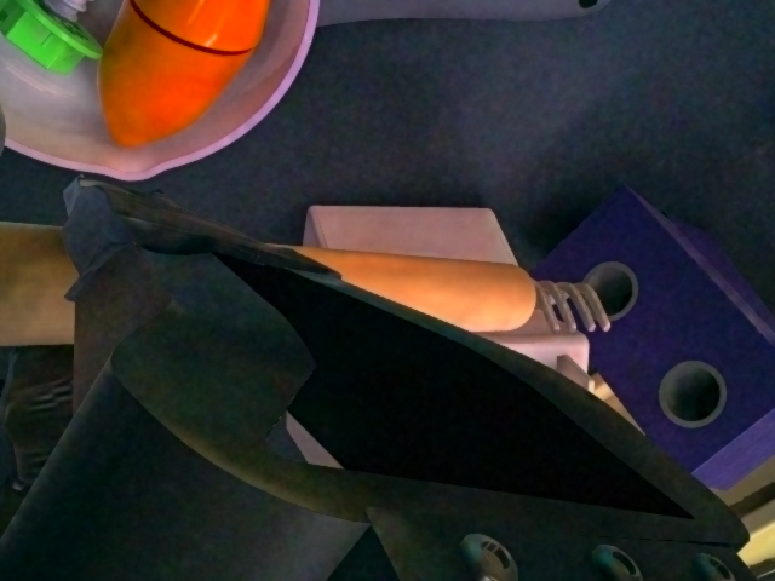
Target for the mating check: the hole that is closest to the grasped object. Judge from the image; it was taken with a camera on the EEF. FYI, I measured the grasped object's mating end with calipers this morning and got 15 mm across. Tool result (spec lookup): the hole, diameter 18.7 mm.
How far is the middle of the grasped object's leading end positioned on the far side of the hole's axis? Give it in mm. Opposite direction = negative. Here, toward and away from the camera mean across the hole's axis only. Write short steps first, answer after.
Leading end at [509, 297], hole at [692, 394]
Gap along the axis ≈ 138.0 mm
Pushed straight in, it lands at [710, 387]
Its miss has a component of 13.9 px towards the camera
Scale that way ≈ 2.96 px/mm
Offset = 13.9 / 2.96 = 4.7 mm
So: -4.7
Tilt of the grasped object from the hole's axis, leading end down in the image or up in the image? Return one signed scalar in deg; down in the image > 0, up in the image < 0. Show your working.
Leading end at [509, 297]
50 mm back along its center line: [361, 295]
If it were straight, that would be at [370, 234]
The difference has a component of 59.3 px down in the image
At about 5.66 px/mm, that's 59.3 / 5.66 = 10.5 mm
Its rear end leans asin(10.5 / 50) = 12° that way, so its leading end points up in the image
So: -12
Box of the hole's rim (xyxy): [665, 366, 719, 421]
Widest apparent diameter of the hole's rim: 55 px
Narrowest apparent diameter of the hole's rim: 53 px
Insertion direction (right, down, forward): [0.59, 0.23, 0.77]
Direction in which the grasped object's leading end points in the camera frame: [0.63, 0.01, 0.78]
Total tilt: 12°
